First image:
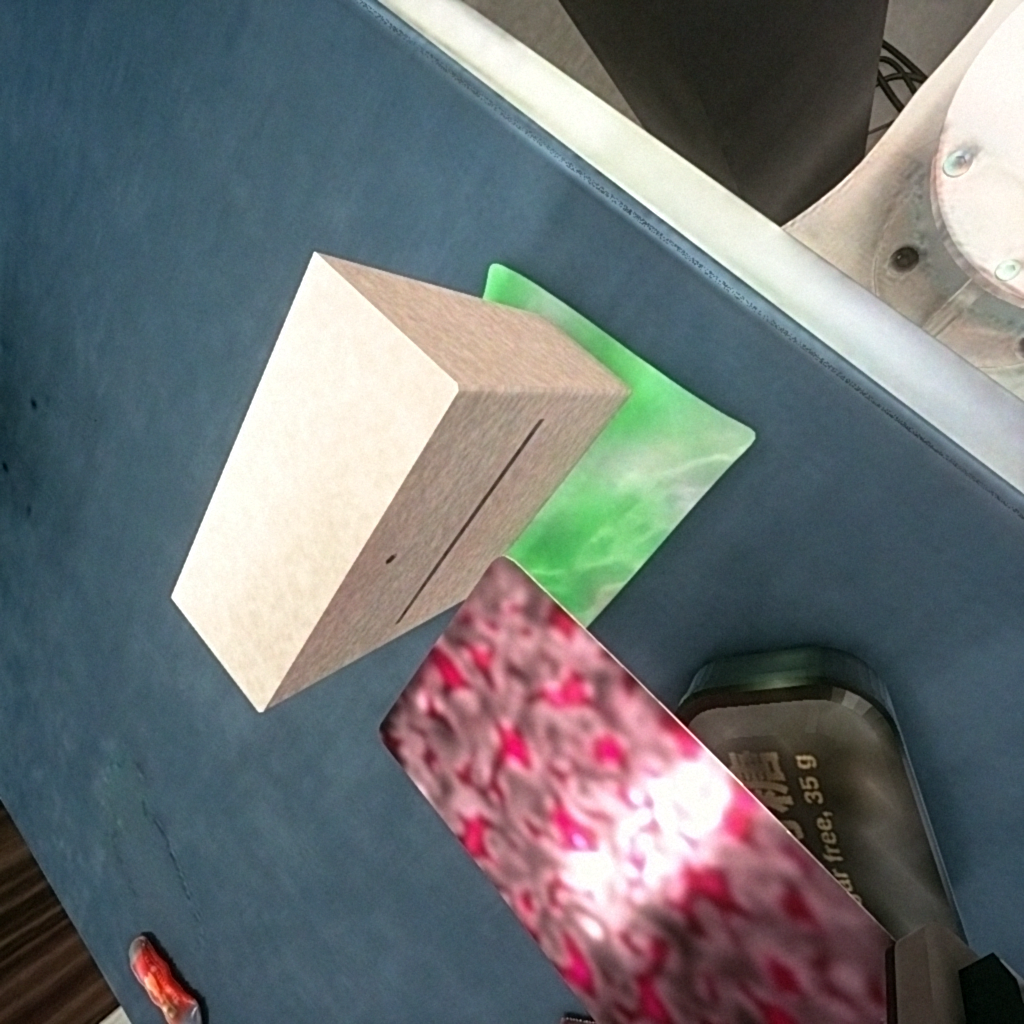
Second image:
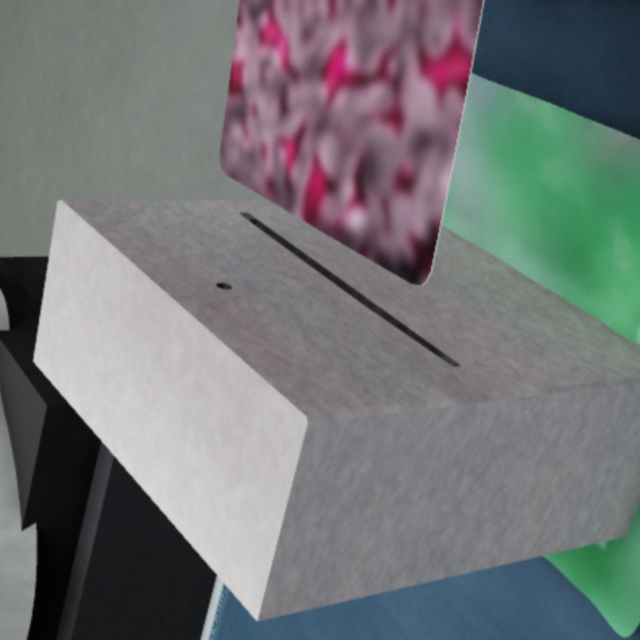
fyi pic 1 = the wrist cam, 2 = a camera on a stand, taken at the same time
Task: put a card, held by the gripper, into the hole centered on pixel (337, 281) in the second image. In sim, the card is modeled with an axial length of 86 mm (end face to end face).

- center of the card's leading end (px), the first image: [431, 650]
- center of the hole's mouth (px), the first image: [460, 533]
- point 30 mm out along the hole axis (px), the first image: [555, 630]
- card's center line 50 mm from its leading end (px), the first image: [617, 868]
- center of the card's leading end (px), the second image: [310, 224]
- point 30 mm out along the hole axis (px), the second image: [379, 116]
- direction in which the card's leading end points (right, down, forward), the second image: [-0.12, 0.91, 0.39]
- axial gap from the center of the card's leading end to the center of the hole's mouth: 16 mm
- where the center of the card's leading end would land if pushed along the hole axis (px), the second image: [288, 316]
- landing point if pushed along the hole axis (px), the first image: [380, 593]
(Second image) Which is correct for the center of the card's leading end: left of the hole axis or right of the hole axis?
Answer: left
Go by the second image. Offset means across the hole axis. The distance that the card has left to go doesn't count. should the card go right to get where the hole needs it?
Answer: yes
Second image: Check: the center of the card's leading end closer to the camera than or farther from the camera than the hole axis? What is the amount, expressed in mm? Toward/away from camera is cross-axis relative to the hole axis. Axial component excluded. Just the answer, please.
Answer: closer, 21 mm
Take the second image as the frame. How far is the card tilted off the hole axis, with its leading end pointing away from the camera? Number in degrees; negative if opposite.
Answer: 1
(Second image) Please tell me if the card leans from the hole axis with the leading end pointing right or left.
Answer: right
